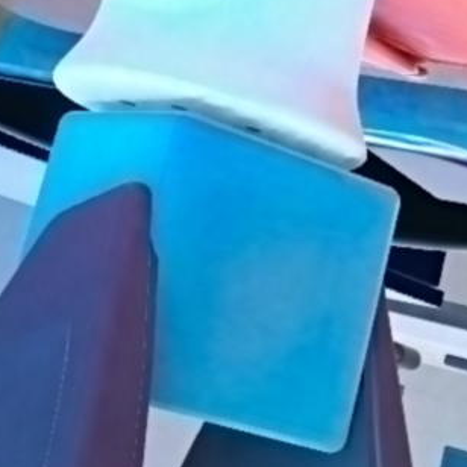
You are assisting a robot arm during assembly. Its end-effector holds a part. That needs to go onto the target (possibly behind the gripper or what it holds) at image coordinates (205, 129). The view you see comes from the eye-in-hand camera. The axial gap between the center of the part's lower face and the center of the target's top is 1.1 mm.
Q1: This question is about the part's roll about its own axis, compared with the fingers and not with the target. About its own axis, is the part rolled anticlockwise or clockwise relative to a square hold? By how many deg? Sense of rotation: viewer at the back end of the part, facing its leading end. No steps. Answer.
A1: Anticlockwise, 5.2°
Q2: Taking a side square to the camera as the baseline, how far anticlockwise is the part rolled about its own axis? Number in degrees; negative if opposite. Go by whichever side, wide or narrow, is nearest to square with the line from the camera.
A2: -31.8
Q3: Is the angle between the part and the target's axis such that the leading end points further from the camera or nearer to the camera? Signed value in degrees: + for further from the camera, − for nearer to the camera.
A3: -0.2
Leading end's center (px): x=228, y=148
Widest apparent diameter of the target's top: 323 px
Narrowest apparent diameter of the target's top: 50 px
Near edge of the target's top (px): x=210, y=101
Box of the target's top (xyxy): [50, 77, 362, 175]
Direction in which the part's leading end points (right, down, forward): [0.26, -0.93, 0.26]
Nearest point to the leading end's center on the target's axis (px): x=202, y=140
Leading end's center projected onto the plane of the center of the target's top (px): x=231, y=136
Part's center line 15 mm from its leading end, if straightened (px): x=184, y=312
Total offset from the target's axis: 2.5 mm
